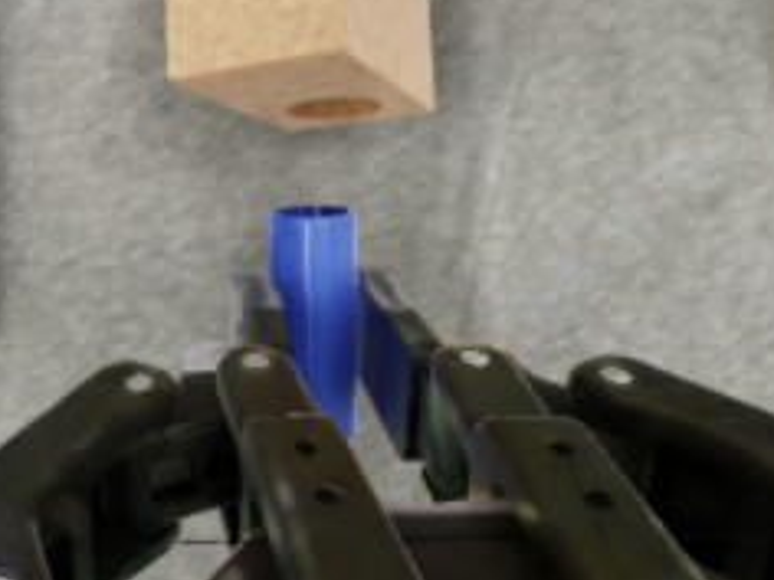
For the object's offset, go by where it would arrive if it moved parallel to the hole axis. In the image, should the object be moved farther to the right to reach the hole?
Yes
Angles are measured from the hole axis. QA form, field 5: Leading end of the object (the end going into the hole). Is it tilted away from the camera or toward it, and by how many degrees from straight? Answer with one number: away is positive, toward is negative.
-14°
